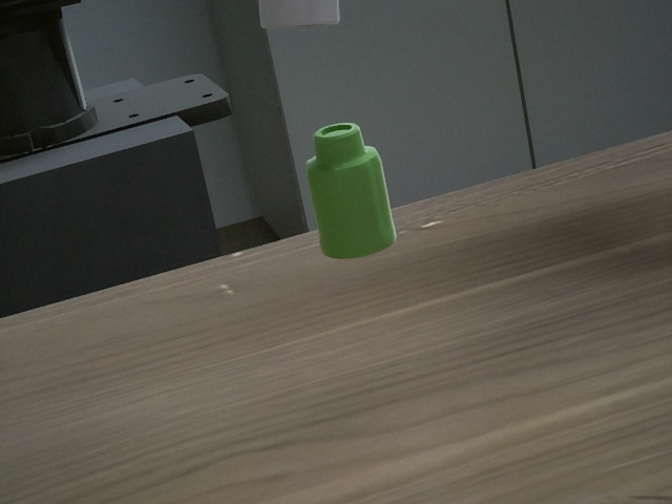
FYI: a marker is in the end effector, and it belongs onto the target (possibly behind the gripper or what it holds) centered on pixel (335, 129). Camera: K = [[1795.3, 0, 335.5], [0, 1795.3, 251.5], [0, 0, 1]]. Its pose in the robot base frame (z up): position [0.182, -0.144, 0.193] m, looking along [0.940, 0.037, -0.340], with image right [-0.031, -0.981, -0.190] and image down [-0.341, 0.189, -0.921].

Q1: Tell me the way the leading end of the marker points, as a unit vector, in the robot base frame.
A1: [-0.24, 0.13, -0.96]
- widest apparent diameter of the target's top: 48 px
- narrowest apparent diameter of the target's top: 13 px
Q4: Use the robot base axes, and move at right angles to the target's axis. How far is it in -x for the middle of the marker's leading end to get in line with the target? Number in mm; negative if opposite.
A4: 1.2
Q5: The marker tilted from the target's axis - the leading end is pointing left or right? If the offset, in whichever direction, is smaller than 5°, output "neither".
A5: left
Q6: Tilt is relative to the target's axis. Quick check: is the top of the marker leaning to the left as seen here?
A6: No.
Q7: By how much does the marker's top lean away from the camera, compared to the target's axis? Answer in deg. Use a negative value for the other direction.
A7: 14
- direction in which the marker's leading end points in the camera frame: [0.06, 0.99, 0.11]
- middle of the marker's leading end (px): (300, 25)
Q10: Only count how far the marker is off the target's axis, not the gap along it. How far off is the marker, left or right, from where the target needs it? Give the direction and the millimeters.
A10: 3.1 mm left
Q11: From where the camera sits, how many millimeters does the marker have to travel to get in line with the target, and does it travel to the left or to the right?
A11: 3.1 mm, to the right
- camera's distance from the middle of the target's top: 39.6 cm
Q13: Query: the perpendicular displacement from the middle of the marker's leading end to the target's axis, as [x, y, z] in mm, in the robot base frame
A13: [-1.2, -3.1, 0.0]
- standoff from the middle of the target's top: 24.1 mm
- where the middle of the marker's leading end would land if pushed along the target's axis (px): (321, 131)
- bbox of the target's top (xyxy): [312, 121, 359, 138]
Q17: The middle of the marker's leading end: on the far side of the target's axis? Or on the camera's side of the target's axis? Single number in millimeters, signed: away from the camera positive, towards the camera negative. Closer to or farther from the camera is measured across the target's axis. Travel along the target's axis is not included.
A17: 1.3
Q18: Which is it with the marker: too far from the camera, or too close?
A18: Too far from the camera, 1.3 mm.
